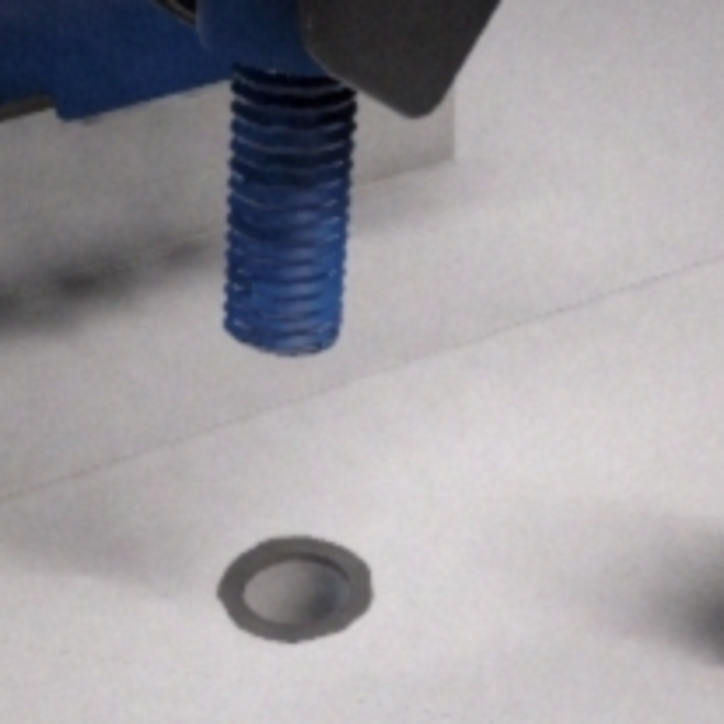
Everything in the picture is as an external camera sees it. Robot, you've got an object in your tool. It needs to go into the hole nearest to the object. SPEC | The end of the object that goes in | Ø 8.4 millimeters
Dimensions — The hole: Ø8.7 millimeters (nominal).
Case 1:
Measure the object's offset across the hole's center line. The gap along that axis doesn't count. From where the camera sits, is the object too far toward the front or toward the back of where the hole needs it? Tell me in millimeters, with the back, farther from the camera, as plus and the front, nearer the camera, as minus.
-3 mm

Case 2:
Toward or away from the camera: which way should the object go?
Away from the camera

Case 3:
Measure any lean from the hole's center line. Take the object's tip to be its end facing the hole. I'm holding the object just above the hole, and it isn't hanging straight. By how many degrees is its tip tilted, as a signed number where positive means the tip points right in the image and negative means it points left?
-7°

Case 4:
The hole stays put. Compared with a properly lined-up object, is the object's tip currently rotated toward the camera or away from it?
The tip is rotated 7° toward the camera.

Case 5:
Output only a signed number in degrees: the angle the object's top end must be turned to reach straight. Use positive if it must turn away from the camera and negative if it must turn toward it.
-7

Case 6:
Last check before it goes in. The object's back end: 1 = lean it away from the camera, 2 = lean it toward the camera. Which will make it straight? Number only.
2
